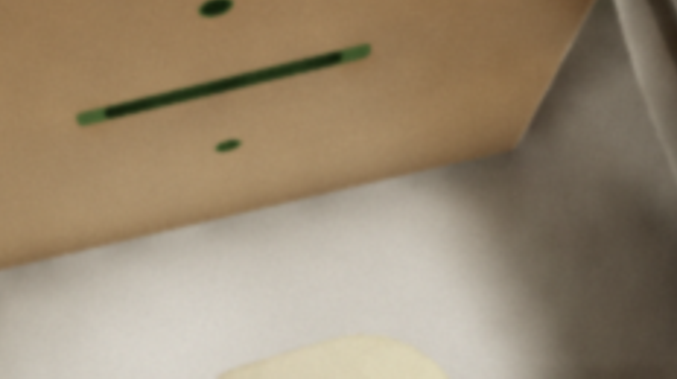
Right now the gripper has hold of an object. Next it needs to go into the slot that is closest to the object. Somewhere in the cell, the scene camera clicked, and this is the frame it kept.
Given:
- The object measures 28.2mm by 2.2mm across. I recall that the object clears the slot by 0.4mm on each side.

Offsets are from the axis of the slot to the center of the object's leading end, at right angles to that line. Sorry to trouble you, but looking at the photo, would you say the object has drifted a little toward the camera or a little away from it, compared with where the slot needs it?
toward
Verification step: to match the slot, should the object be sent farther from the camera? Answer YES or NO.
YES
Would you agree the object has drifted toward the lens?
Yes
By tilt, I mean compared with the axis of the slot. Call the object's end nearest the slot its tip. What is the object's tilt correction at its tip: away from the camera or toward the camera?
The tip needs 7° toward the camera.
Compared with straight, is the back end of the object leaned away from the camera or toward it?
Toward the camera
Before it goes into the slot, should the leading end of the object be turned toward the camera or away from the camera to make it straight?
toward
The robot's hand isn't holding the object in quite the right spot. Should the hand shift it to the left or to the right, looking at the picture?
It should shift it to the right.
